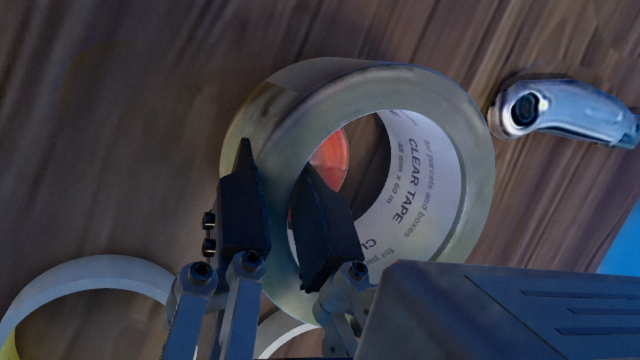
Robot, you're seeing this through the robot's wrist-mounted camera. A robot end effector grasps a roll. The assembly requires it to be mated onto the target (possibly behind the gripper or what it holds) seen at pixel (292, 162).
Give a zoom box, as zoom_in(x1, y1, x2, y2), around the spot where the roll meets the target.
zoom_in(140, 0, 500, 360)
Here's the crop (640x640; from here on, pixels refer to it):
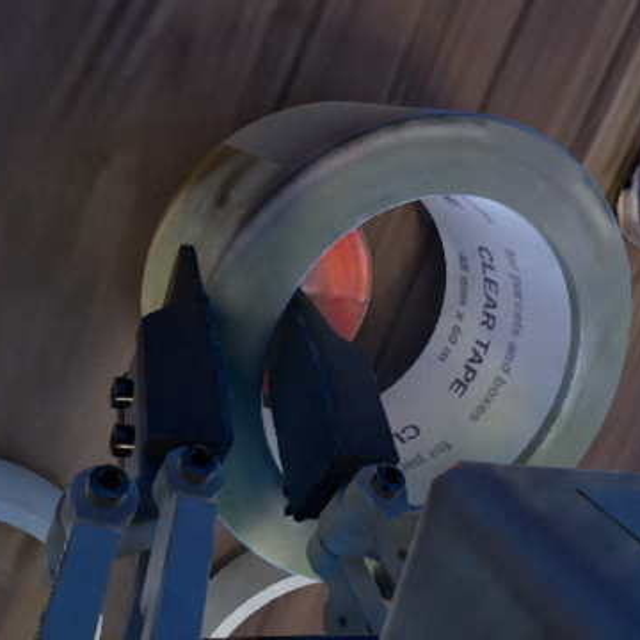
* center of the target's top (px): [270, 289]
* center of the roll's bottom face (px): [331, 296]
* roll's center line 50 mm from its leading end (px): [405, 352]
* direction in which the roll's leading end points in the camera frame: [-0.36, -0.31, 0.88]
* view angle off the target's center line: 23°
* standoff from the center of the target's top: 3 mm
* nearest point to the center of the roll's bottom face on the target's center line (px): [273, 291]
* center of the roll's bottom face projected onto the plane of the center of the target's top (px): [328, 294]

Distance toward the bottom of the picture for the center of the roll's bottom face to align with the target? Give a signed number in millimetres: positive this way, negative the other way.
-3

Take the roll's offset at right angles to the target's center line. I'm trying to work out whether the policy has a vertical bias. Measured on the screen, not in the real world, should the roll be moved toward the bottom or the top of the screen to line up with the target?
Top

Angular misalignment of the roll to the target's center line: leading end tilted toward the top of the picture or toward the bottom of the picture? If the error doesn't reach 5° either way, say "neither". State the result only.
neither
